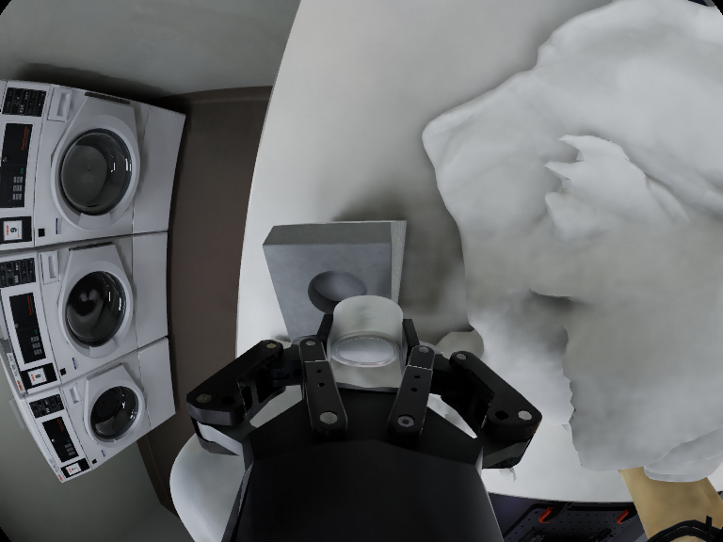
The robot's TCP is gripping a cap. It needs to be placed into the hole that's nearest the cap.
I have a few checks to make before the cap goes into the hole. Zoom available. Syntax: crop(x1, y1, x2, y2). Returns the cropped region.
crop(250, 170, 500, 420)
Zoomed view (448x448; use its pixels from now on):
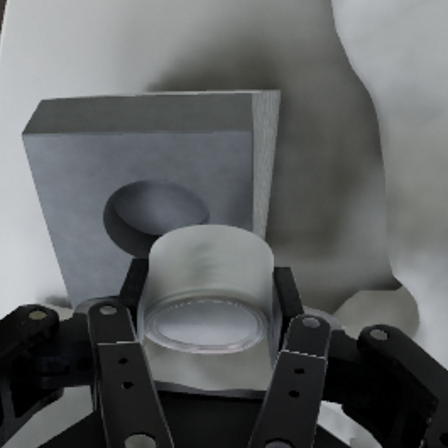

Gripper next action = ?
Tilt the cap's back end 9° towards the camera, pivoting on its leading end. Shift the cap 22.3 mm left and 13.8 mm away from the camera. Then guide it straight in.

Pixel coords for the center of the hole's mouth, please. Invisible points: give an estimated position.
(157, 223)

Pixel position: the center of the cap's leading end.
(211, 262)

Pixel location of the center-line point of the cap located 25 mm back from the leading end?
(208, 323)

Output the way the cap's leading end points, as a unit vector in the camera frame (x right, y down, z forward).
[0.05, -0.73, 0.68]

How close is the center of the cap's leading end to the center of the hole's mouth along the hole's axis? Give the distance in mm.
32.3 mm

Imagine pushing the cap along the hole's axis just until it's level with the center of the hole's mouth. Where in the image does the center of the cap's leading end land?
(214, 204)
